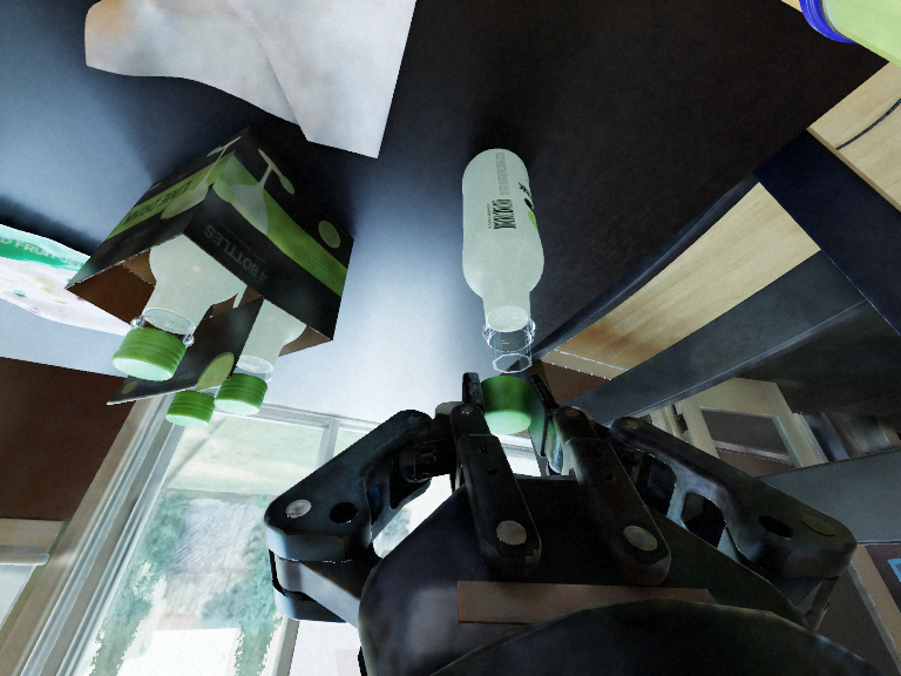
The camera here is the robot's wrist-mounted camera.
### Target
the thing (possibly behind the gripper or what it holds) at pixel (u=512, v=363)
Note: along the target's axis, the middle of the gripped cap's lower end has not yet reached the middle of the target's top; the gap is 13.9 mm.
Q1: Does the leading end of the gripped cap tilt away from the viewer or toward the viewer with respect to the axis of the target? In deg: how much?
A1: away, 6°
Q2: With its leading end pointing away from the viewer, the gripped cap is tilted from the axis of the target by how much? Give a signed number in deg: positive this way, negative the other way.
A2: 6
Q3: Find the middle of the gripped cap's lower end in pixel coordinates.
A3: (501, 389)
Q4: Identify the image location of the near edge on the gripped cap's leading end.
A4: (500, 374)
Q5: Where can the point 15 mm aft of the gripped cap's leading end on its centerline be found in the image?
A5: (504, 418)
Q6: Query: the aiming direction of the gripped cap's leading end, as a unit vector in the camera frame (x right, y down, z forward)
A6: [0.02, -0.77, 0.64]
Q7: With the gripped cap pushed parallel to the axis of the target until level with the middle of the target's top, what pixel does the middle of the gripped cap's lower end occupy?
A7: (499, 364)
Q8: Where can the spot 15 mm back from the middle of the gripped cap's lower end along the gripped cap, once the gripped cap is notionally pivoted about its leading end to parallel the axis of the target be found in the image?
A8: (503, 419)
